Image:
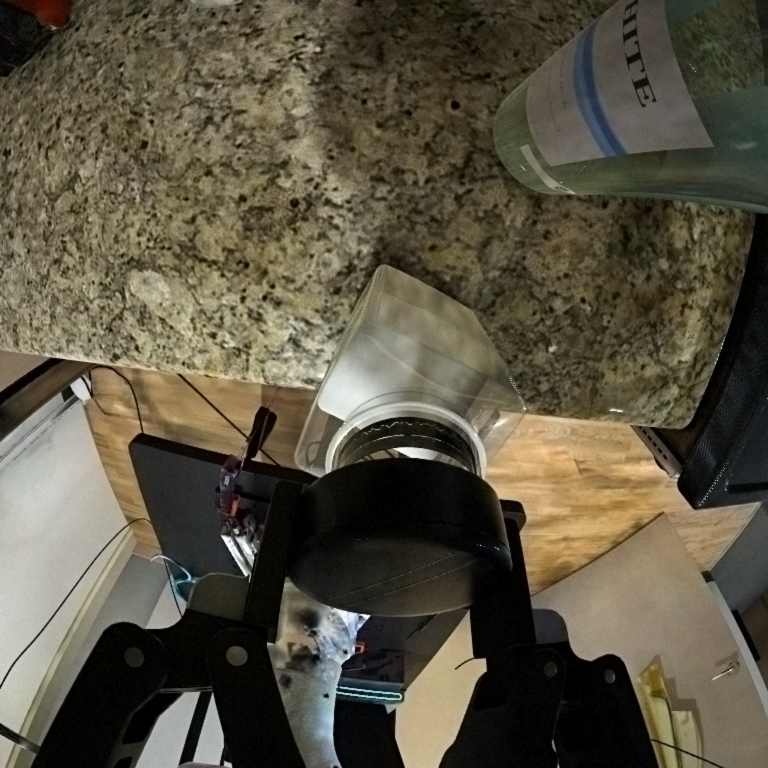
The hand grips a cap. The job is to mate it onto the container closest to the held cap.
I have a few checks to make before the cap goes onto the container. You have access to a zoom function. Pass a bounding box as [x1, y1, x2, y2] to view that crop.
[220, 350, 570, 700]
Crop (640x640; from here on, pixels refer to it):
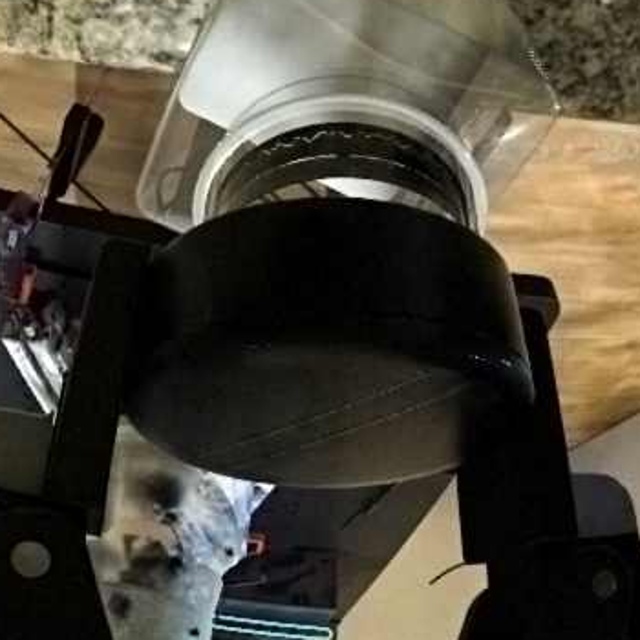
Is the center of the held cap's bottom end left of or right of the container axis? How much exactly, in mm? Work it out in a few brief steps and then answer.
Leading end at (327, 313), container at (341, 285)
Gap along the axis ≈ 13.3 mm
Pushed straight on, it lands at (328, 253)
Its miss has a component of 12.6 px left
Scale that way ≈ 6.04 px/mm
Offset = 12.6 / 6.04 = 2.1 mm
Answer: Left, 2.1 mm
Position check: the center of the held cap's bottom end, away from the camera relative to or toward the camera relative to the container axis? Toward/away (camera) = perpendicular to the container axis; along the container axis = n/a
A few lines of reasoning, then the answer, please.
Leading end at (327, 313), container at (341, 285)
Gap along the axis ≈ 13.3 mm
Pushed straight on, it lands at (328, 253)
Its miss has a component of 31.9 px toward the camera
Scale that way ≈ 4.25 px/mm
Offset = 31.9 / 4.25 = 7.5 mm
Answer: Toward
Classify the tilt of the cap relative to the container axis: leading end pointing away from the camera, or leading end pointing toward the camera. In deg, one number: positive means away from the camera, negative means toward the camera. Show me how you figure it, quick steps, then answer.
Leading end at (327, 313)
10 mm back along its center line: (328, 373)
If it were straight, that would be at (326, 366)
The difference has a component of 7.9 px away from the camera
At about 4.24 px/mm, that's 7.9 / 4.24 = 1.9 mm
Its tail end leans asin(1.9 / 10) = 11° that way, so its leading end points toward the camera
Answer: -11
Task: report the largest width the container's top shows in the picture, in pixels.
286 px
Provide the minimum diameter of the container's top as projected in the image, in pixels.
199 px
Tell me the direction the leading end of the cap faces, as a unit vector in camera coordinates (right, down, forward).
[0.02, -0.61, 0.79]
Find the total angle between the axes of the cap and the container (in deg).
11 degrees
